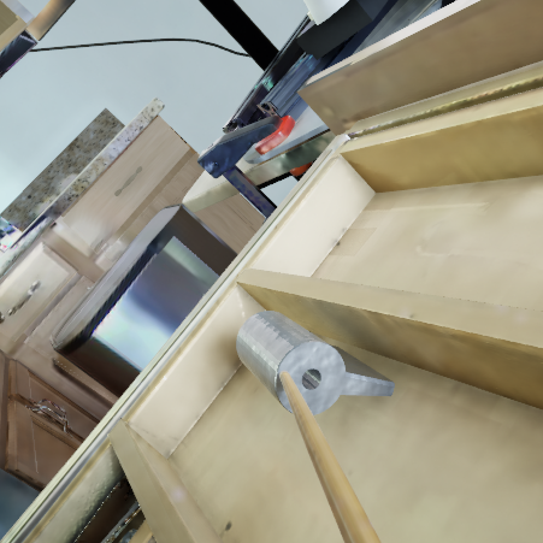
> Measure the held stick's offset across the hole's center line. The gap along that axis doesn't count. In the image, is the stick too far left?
Yes

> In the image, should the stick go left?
No

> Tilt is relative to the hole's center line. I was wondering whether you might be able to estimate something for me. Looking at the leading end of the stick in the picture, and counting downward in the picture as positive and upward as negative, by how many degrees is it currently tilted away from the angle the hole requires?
-4.5°

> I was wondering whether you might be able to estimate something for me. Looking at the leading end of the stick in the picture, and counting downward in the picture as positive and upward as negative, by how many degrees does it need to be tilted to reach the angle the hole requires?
+4.5°

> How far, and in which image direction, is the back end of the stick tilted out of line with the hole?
9.2° to the left

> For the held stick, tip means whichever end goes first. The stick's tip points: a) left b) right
b

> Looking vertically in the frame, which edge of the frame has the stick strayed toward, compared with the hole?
The top edge

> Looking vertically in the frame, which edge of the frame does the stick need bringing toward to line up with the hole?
The bottom edge

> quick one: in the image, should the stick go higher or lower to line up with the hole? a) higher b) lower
b
